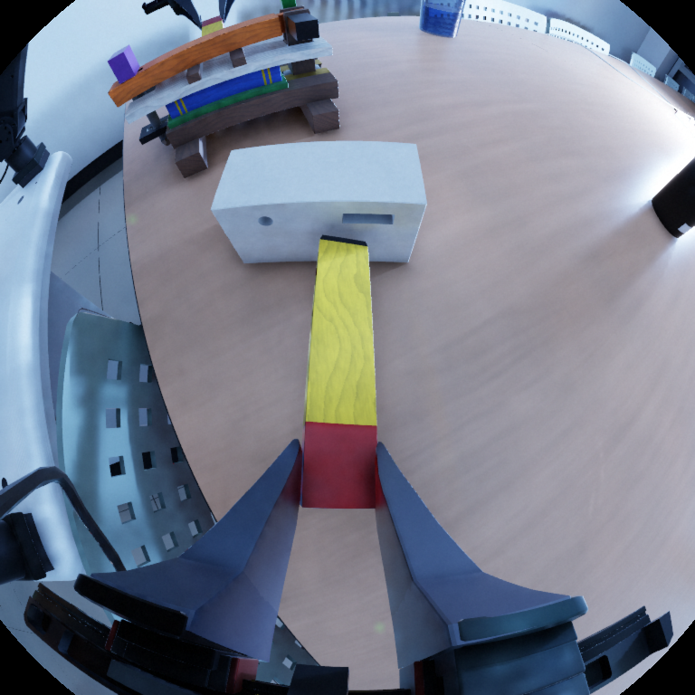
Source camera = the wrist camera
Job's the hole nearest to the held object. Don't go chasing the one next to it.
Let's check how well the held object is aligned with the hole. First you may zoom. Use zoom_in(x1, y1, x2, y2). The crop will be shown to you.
zoom_in(240, 160, 500, 420)
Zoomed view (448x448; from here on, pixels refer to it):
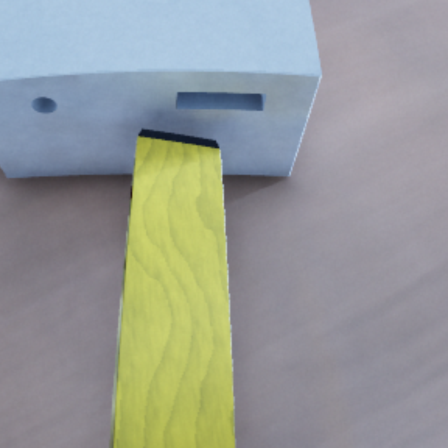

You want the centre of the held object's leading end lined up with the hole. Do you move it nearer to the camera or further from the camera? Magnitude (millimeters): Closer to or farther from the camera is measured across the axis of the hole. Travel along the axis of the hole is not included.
Nearer, 8.1 mm

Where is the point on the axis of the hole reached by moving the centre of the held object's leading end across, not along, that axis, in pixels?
(220, 120)

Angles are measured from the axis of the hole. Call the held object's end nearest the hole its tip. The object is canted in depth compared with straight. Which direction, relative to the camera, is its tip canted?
Away from the camera

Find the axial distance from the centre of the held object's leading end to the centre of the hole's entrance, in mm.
7.6 mm

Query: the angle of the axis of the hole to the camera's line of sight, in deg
52°

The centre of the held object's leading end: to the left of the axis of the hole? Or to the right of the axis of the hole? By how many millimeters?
Left, 12.9 mm

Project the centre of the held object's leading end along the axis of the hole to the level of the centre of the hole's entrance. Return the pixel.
(179, 116)

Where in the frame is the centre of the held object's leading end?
(178, 135)

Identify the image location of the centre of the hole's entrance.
(220, 101)

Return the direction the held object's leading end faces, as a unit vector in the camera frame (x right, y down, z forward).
[0.02, -0.89, 0.45]

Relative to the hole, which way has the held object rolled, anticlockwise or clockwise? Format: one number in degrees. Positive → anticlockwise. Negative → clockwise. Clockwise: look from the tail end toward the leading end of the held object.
-12

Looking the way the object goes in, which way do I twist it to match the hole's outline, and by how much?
Counterclockwise, 12°

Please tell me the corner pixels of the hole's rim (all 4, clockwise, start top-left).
(175, 92), (266, 94), (263, 110), (176, 109)
